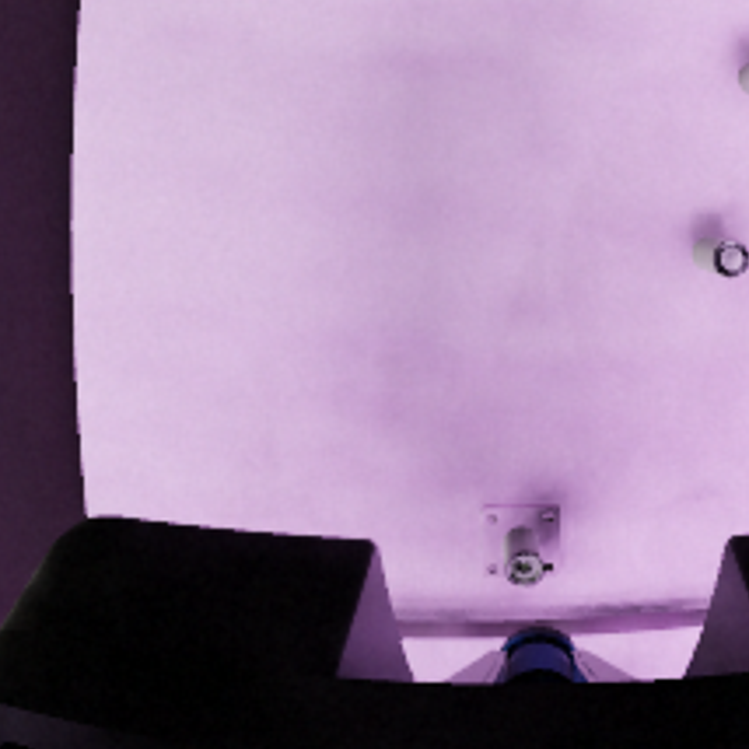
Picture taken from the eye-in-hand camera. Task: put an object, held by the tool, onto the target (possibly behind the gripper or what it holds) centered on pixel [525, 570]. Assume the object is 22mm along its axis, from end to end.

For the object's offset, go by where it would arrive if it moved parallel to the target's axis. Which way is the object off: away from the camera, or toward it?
away

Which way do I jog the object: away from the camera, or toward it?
toward
